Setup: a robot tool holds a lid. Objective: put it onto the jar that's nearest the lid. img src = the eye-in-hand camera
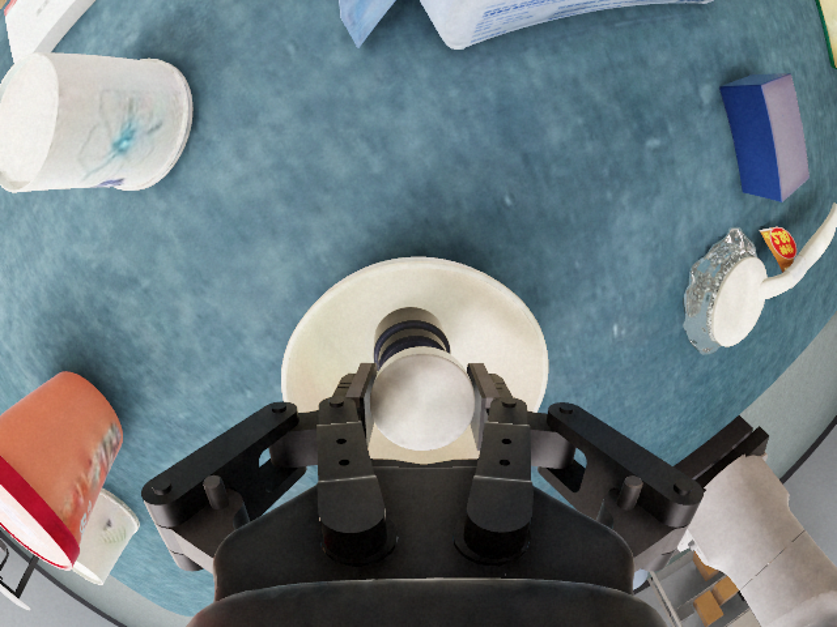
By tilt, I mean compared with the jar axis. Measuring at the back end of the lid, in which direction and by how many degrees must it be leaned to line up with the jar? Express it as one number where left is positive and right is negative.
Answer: -3°

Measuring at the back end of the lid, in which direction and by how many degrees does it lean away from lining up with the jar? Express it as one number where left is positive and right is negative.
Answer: +3°

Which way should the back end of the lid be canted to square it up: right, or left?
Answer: It should be canted right.

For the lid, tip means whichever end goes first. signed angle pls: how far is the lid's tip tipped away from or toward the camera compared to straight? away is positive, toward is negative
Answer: +16°

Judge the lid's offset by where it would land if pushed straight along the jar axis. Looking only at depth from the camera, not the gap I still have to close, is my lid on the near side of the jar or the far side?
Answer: It's on the near side.

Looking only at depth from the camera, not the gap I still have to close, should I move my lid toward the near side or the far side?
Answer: Toward the far side.

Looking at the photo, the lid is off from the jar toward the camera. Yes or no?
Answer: Yes

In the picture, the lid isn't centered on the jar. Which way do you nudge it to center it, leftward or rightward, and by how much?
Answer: Leftward, 1.5 mm

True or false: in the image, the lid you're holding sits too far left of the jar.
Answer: False
